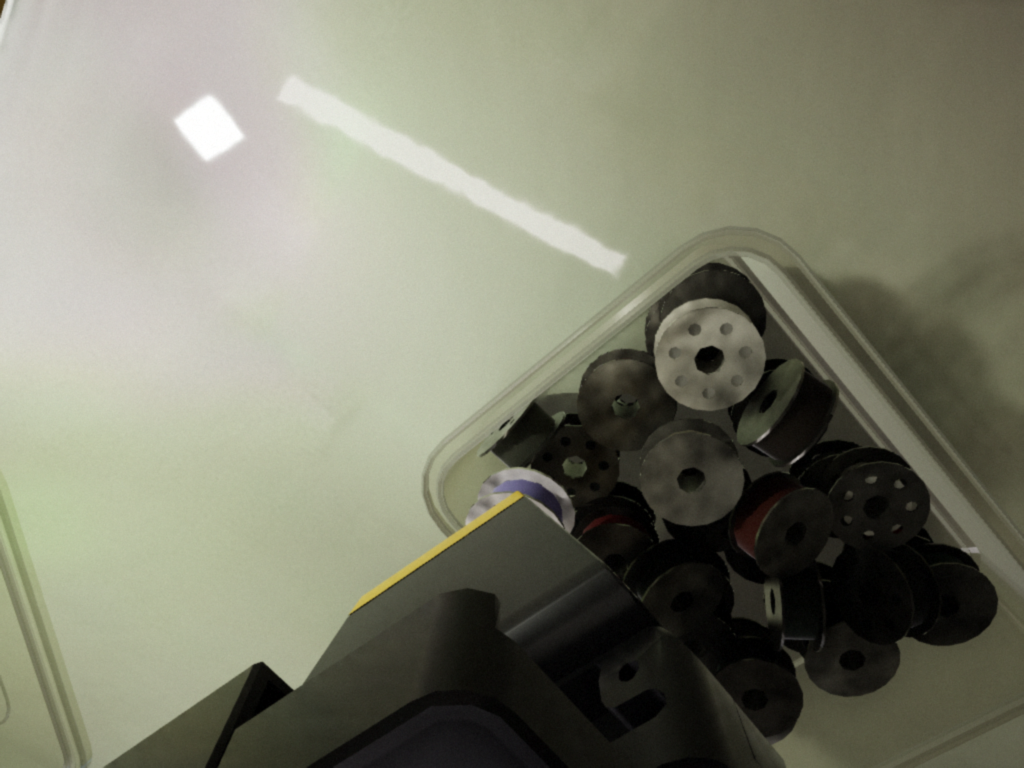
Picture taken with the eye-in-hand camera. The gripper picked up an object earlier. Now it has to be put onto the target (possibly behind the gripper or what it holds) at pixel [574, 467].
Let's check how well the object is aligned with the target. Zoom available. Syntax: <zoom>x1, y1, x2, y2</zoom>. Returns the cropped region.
<zoom>400, 340, 680, 620</zoom>
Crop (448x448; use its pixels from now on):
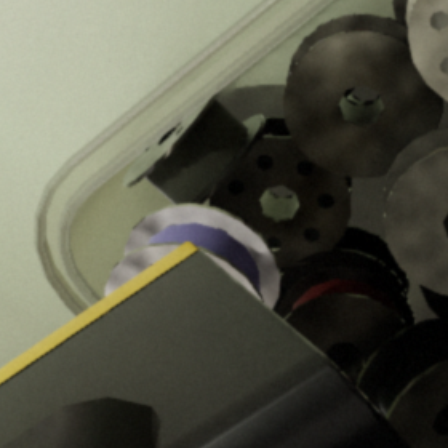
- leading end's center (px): (201, 269)
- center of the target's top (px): (279, 203)
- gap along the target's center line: 0.0226 m
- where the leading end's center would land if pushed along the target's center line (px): (221, 197)
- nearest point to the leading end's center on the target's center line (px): (267, 277)
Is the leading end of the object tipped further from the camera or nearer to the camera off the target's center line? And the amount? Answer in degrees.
nearer, 12 degrees
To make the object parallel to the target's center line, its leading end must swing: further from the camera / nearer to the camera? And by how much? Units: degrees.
further, 12 degrees
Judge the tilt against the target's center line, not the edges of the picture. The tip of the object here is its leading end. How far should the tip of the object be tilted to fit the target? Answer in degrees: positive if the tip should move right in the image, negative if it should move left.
-5°
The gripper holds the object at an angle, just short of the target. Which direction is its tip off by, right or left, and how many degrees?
Right, 5 degrees
